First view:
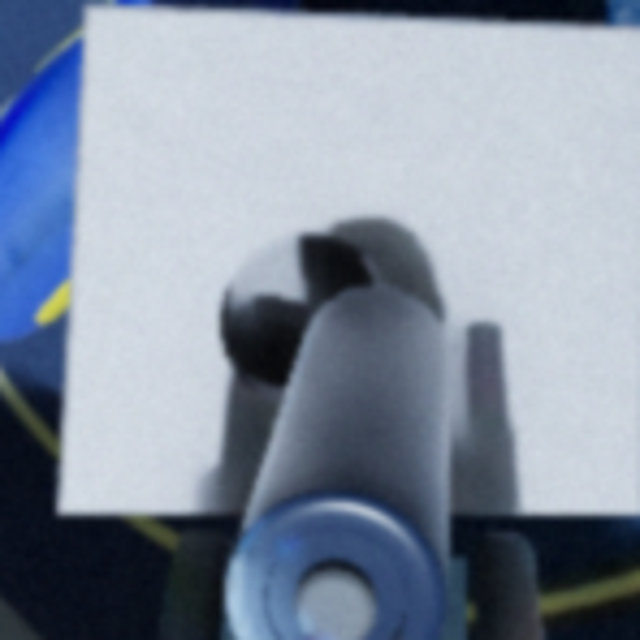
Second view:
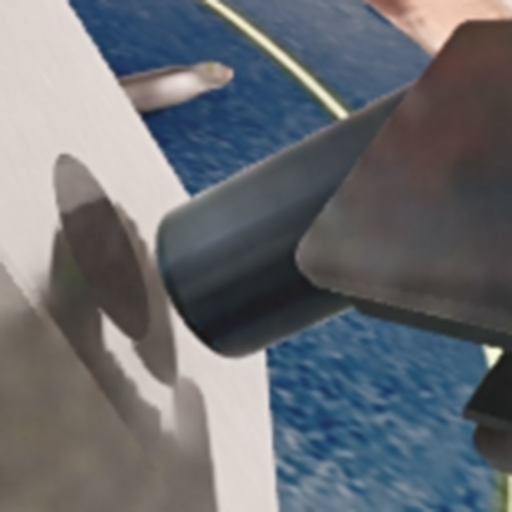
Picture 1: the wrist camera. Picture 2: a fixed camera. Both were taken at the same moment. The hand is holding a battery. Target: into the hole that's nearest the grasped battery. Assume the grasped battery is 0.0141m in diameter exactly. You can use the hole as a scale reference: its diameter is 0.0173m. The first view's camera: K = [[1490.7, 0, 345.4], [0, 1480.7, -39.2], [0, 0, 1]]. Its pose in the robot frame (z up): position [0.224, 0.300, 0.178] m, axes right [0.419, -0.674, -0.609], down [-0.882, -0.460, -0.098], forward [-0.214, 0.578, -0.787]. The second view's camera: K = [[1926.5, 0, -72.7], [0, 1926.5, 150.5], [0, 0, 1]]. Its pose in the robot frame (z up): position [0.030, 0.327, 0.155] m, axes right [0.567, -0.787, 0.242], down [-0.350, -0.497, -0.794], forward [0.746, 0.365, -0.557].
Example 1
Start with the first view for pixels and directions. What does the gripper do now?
Tilt the battery's back end 11.3° right and 9.0° up in the image, pivoting on its leading end. Shift the battery 6.0 mm left and 2.6 mm up in the image. Then guide it straight in.
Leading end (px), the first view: (375, 356)
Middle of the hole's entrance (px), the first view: (307, 320)
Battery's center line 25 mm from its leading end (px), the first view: (359, 455)
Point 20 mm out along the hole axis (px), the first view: (330, 351)
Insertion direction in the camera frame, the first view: [-0.12, 0.11, 0.99]
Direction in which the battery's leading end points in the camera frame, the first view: [0.07, -0.05, 1.00]
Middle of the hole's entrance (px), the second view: (102, 246)
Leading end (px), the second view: (202, 285)
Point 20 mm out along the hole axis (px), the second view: (317, 155)
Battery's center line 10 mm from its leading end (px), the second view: (298, 238)
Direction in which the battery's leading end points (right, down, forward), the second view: [-0.71, 0.43, 0.56]
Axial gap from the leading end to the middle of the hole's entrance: 6.4 mm
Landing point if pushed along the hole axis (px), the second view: (135, 313)
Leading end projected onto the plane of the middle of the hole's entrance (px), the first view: (366, 346)
